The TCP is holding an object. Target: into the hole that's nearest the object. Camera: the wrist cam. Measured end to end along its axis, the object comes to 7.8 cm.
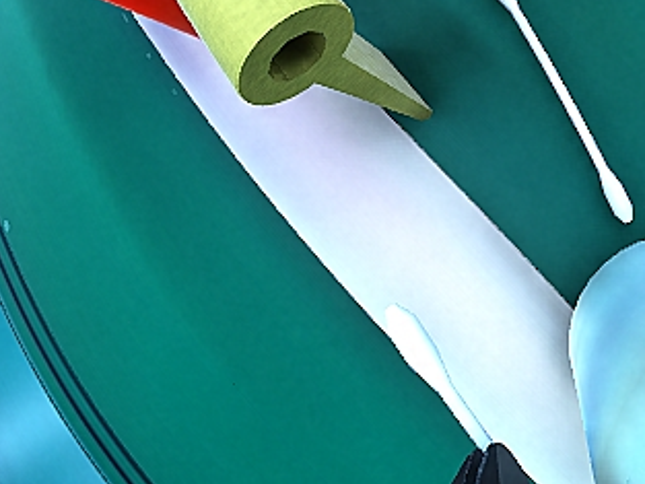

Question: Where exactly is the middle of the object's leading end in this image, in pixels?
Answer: (389, 306)

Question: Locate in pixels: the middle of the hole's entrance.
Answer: (298, 57)

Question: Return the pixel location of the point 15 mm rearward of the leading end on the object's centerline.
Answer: (445, 388)

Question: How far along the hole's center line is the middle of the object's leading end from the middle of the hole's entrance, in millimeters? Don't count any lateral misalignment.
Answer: 33.3 mm

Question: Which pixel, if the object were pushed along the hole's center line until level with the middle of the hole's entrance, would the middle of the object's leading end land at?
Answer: (265, 141)

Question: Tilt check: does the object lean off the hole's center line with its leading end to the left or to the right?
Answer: Right

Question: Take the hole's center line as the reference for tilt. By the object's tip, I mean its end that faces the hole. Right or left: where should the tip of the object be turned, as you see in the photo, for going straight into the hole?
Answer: left

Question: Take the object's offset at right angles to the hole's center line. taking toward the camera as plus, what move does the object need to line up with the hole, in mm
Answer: +14.9 mm

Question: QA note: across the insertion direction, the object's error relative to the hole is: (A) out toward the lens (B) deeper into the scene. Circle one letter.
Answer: B
